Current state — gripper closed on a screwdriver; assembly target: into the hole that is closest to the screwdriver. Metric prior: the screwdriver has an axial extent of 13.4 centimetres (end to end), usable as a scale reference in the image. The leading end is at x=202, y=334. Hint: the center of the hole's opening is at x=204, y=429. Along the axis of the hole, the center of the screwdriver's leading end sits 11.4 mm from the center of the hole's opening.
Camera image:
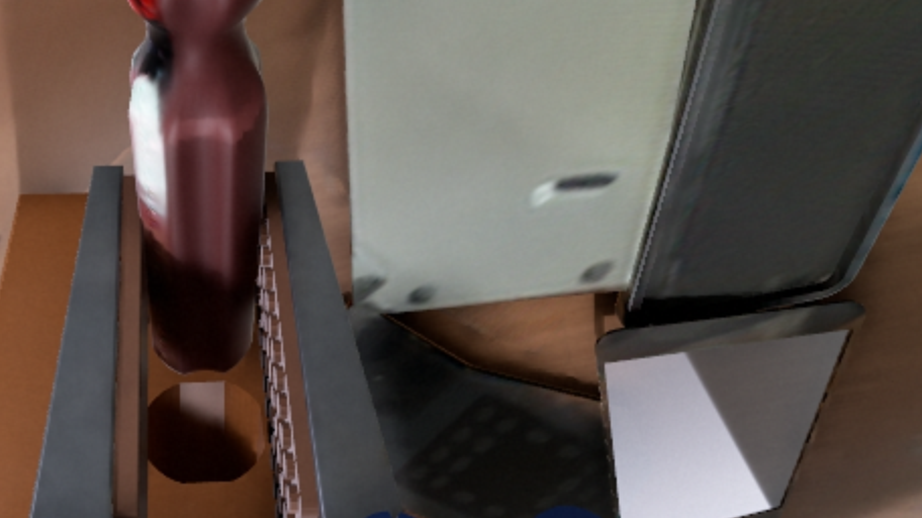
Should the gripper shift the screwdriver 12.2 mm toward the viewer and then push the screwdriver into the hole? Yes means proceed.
No. Tilt the screwdriver's back end 12 degrees away from the viewer, pivoting on its leading end. Then make that move, and push it straight in.
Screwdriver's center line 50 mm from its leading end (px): x=200, y=132
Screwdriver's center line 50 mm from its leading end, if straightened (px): x=204, y=89
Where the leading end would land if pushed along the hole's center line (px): x=201, y=377
